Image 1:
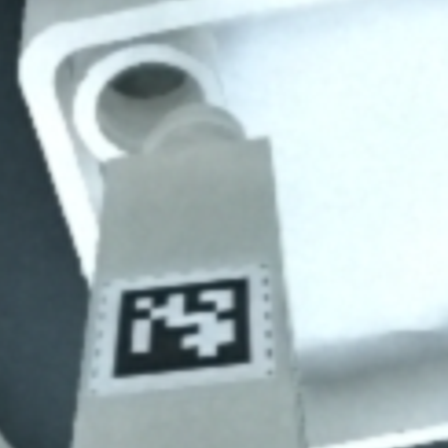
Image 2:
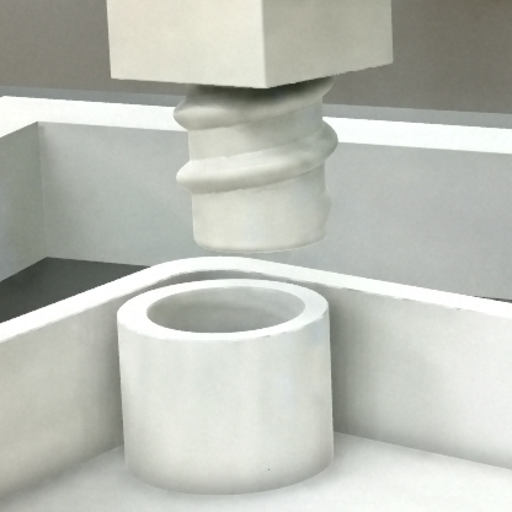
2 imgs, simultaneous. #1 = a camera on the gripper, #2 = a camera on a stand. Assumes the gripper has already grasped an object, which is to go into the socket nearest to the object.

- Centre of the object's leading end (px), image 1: [199, 143]
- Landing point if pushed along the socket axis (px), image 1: [195, 111]
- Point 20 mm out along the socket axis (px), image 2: [218, 183]
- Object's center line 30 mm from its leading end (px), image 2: [251, 43]
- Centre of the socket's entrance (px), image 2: [224, 309]
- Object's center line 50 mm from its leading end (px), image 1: [200, 292]
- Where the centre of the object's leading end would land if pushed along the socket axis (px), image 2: [264, 321]
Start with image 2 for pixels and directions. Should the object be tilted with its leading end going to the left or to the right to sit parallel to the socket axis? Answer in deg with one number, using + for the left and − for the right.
0
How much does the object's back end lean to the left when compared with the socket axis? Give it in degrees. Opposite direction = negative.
0
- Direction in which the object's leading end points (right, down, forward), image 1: [-0.03, -0.58, 0.81]
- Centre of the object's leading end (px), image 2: [261, 241]
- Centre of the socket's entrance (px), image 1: [152, 112]
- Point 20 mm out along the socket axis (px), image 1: [155, 165]
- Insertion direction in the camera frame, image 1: [-0.09, -0.62, 0.78]
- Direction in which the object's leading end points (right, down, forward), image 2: [0.04, 0.98, 0.21]
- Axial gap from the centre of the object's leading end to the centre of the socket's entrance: 12.6 mm
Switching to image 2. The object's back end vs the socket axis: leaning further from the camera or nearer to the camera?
Further
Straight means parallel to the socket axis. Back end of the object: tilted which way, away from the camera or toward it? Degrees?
Away from the camera, 5°
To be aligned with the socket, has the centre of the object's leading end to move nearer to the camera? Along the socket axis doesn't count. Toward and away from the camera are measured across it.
No
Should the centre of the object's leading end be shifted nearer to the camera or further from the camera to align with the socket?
Further
